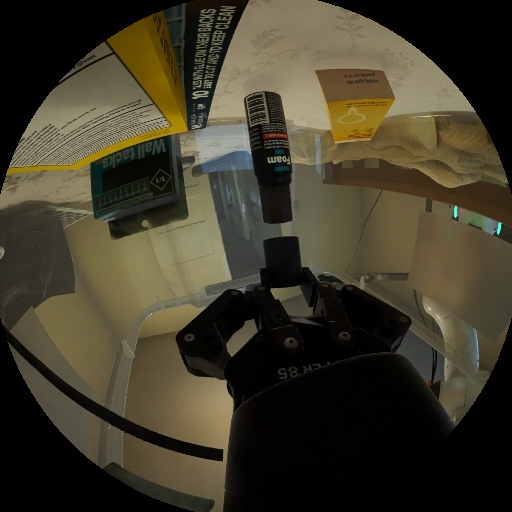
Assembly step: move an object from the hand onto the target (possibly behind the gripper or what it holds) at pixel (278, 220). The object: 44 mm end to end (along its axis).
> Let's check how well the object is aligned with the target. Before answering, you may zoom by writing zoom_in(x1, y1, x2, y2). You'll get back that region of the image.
zoom_in(240, 180, 350, 290)
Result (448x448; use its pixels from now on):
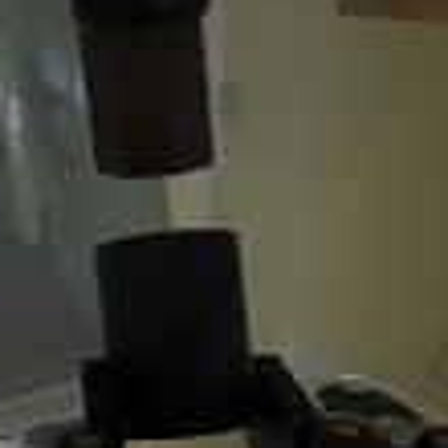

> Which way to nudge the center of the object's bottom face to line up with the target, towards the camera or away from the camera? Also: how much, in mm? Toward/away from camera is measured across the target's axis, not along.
Can't tell exactly from this view: probably between 1.0 mm away and 18.0 mm away. I'd look again from closer, or from another side.

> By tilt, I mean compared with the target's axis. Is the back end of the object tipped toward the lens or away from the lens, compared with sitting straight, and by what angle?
Toward the lens, 28°

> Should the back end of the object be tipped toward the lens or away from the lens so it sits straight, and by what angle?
Away from the lens, 28°

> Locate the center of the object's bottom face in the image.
(165, 242)

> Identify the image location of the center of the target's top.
(157, 163)

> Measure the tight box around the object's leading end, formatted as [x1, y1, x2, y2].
[91, 228, 238, 255]

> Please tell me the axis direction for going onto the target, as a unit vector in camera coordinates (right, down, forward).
[-0.13, -0.91, -0.40]

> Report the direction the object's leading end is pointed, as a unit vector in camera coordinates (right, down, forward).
[-0.10, -0.99, 0.07]

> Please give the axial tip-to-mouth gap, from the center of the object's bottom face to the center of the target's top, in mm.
17.7 mm

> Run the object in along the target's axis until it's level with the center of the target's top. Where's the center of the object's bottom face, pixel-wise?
(158, 169)

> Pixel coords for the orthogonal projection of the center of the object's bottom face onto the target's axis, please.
(164, 234)
